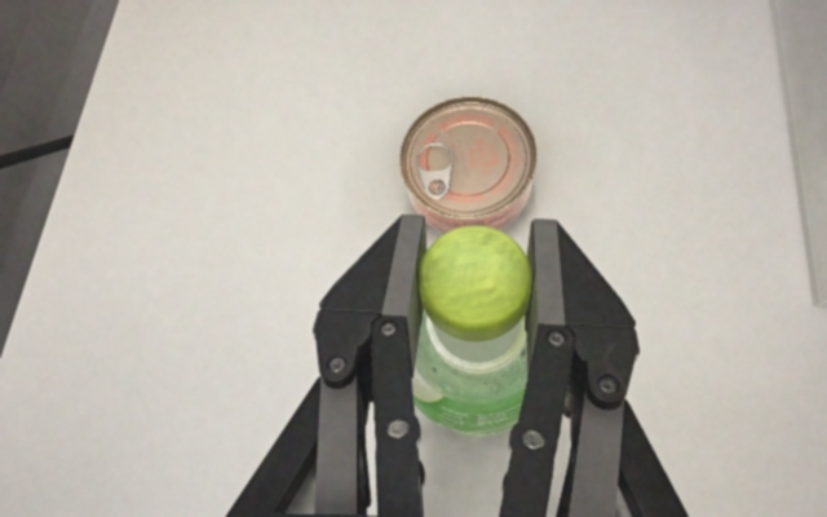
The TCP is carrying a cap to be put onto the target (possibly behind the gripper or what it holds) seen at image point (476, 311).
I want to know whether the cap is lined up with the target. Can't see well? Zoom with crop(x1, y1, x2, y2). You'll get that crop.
crop(390, 90, 650, 350)
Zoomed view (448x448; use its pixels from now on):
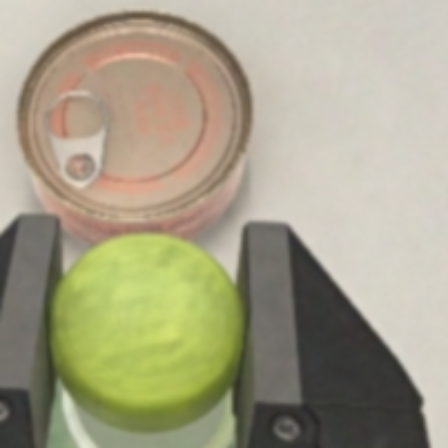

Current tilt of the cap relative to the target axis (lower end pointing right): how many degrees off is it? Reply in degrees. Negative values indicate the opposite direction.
0

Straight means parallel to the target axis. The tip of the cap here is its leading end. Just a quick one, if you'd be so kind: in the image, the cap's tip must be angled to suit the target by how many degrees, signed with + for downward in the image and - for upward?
-5°

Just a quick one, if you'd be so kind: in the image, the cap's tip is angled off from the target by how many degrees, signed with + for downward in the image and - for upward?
+5°

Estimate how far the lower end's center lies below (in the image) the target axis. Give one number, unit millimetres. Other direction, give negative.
-6
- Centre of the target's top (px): [149, 381]
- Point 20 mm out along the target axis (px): [147, 350]
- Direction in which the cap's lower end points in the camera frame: [0.11, 0.39, 0.91]

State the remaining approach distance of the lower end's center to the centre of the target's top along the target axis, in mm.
Unclear from nearly end-on: roughly 0 to 8 mm. A side view would help.
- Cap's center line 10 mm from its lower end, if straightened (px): [145, 325]
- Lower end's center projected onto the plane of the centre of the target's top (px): [146, 345]
